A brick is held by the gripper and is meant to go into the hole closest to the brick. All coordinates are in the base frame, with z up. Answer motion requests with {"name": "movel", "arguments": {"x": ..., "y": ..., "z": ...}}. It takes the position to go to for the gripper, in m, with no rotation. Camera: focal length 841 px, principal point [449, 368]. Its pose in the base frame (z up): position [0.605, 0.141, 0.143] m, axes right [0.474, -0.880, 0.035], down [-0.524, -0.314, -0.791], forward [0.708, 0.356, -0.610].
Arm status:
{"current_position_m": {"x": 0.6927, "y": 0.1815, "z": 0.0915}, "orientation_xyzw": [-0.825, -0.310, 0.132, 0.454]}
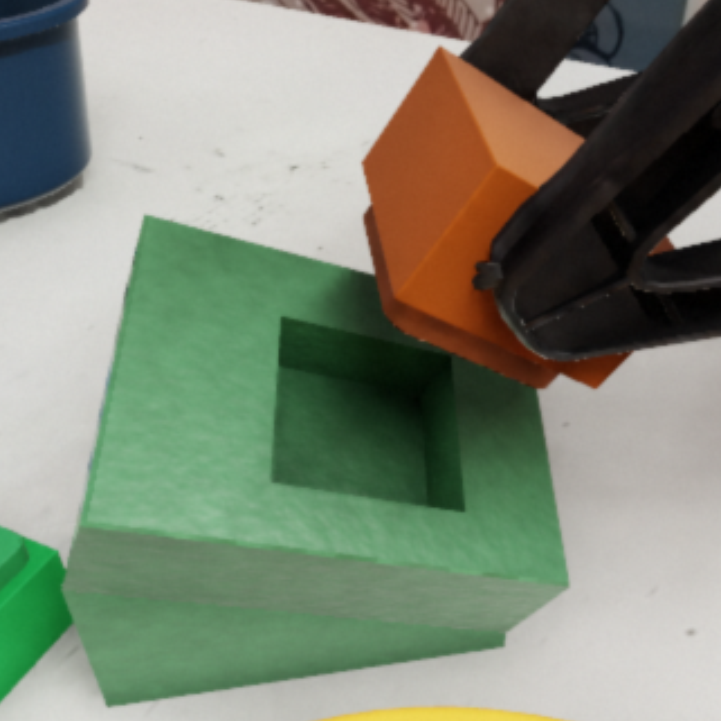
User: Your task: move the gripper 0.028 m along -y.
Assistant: {"name": "movel", "arguments": {"x": 0.6927, "y": 0.1535, "z": 0.0915}}
